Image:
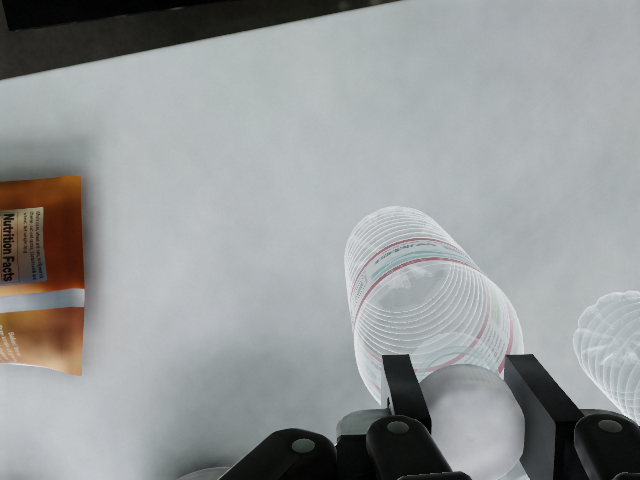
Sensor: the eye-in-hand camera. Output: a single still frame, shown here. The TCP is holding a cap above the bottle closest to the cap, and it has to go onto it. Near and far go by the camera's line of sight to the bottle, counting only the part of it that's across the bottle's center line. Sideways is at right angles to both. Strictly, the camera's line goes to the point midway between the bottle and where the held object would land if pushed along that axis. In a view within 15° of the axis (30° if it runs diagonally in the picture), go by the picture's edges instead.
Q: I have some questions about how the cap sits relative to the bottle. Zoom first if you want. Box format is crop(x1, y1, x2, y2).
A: crop(290, 130, 640, 480)
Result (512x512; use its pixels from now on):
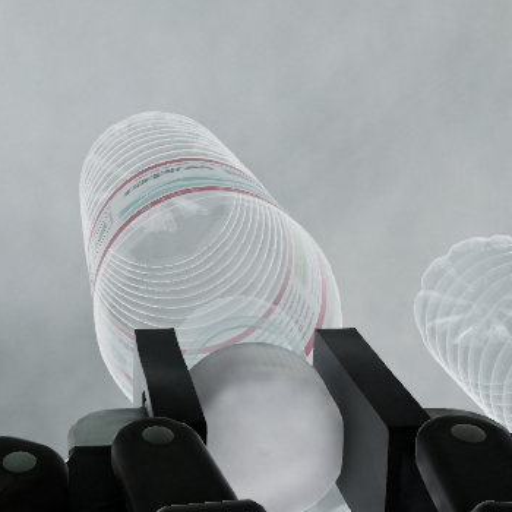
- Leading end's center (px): (250, 416)
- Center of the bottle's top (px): (245, 378)
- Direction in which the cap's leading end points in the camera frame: [0.01, -0.21, 0.98]
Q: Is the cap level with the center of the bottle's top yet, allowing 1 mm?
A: No
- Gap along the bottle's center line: 40.8 mm
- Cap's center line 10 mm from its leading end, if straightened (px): (263, 447)
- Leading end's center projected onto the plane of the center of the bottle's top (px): (208, 322)
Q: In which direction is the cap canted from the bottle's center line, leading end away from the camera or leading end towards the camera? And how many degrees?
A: Away, 1 degree
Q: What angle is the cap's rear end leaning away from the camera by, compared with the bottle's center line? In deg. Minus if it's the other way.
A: -1
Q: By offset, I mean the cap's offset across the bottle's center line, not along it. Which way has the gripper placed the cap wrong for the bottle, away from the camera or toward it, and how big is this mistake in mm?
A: Toward the camera, 15.5 mm.
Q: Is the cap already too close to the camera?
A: Yes
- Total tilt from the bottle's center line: 1 degree
